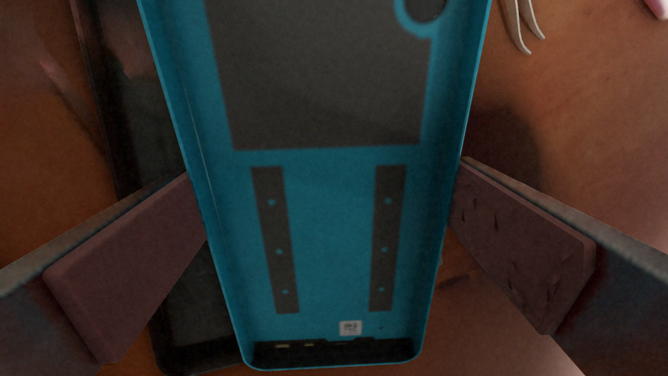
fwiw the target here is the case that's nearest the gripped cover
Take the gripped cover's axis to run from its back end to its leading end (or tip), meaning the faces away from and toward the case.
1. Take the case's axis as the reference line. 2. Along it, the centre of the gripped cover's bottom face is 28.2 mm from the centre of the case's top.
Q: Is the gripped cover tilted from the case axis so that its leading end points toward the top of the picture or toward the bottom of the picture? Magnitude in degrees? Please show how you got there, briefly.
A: Leading end at (326, 192)
10 mm back along its center line: (326, 207)
If it were straight, that would be at (334, 199)
The difference has a component of 7.8 px toward the bottom of the picture
At about 3.28 px/mm, that's 7.8 / 3.28 = 2.4 mm
Its back end leans asin(2.4 / 10) = 14° that way, so its leading end points toward the top of the picture
=> 14° up
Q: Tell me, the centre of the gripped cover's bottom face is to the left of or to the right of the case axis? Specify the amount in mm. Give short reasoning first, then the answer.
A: Leading end at (326, 192), case at (234, 186)
Gap along the axis ≈ 28.2 mm
Pushed straight on, it lands at (311, 179)
Its miss has a component of 76.6 px right
Scale that way ≈ 2.42 px/mm
Offset = 76.6 / 2.42 = 31.7 mm
=> 31.7 mm right
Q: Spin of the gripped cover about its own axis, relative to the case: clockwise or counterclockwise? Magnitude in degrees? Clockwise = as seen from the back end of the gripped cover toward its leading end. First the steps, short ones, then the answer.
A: Across its leading end, its midline runs from (211, 196) to (439, 188)
Matched to the case, that would run from (211, 195) to (438, 189)
So it's rolled about 1° counterclockwise
=> 1° counterclockwise
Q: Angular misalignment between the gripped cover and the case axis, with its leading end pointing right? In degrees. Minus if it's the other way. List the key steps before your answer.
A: Leading end at (326, 192)
10 mm back along its center line: (326, 207)
If it were straight, that would be at (334, 199)
The difference has a component of 7.3 px left
At about 3.28 px/mm, that's 7.3 / 3.28 = 2.2 mm
Its back end leans asin(2.2 / 10) = 13° that way, so its leading end points right
=> +13
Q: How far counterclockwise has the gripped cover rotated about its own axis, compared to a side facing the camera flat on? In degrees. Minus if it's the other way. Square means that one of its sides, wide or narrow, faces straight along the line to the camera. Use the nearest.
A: +1
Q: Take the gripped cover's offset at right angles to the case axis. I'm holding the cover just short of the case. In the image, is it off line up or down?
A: up
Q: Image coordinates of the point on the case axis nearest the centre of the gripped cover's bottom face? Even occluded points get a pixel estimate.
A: (224, 204)
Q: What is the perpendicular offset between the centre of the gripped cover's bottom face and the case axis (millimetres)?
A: 31.7
